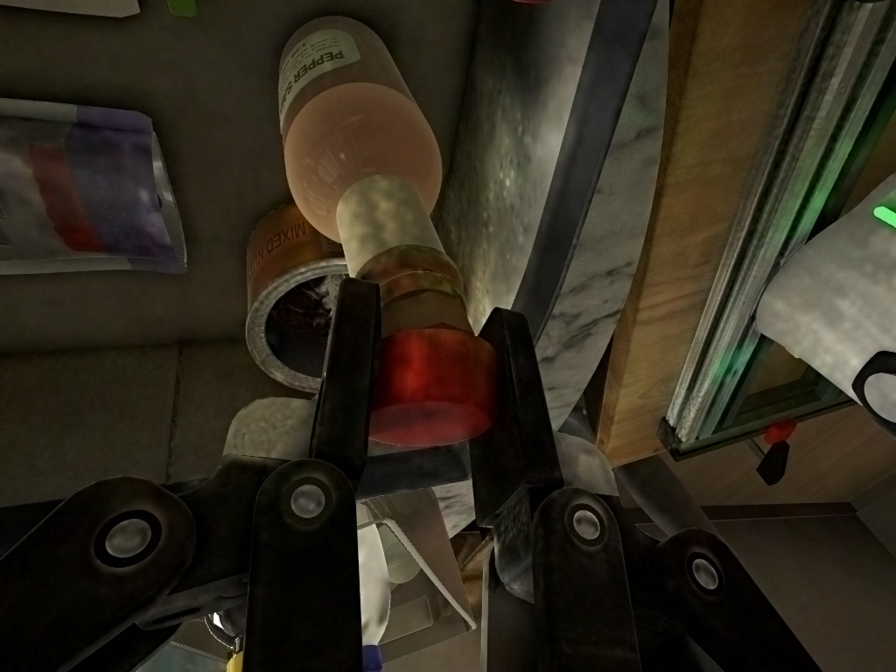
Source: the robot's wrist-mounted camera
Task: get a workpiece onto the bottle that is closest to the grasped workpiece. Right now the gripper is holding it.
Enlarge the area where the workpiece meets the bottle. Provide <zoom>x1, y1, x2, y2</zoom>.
<zoom>370, 240, 580, 450</zoom>
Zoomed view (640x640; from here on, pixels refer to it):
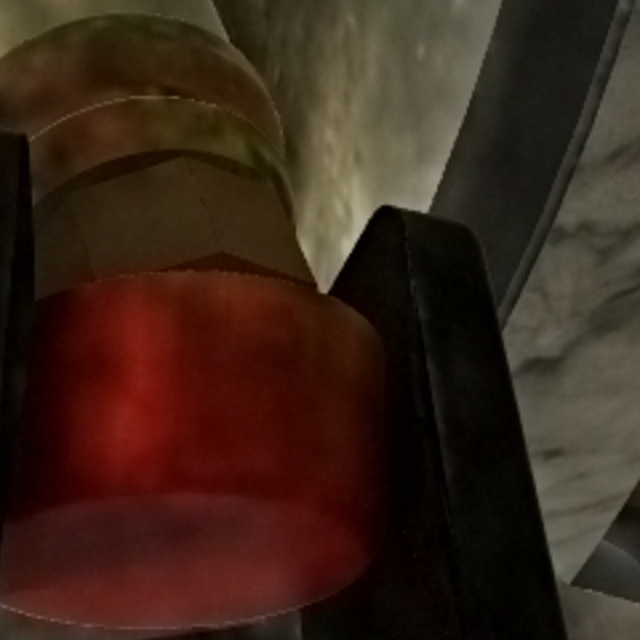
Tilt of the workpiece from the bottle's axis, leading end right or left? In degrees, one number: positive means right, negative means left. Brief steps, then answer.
Leading end at (177, 369)
10 mm back along its center line: (179, 516)
If it were straight, that would be at (218, 491)
The difference has a component of 45.9 px left
At about 16.9 px/mm, that's 45.9 / 16.9 = 2.7 mm
Its rear end leans asin(2.7 / 10) = 16° that way, so its leading end points right
So: +16
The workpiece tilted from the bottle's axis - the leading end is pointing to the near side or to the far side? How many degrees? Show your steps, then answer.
If it were straight, the workpiece would be seen about 49° from end-on
It's seen about 61° from end-on
Its rear end leans 61 - 49 = 12° to the far side, so its leading end points to the near side
So: near side, 12°
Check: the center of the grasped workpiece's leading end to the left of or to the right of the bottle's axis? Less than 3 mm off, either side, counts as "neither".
neither
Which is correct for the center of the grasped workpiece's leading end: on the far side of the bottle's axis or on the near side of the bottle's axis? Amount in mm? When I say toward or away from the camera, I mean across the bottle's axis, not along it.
near side, 6.1 mm
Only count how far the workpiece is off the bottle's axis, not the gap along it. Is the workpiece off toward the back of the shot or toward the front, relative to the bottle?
Toward the front
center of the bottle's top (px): (189, 367)
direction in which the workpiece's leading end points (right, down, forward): [-0.03, -0.85, 0.52]
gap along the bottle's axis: 5.1 mm
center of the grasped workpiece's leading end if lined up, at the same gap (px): (208, 422)
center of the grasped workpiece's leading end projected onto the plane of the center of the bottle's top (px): (159, 313)
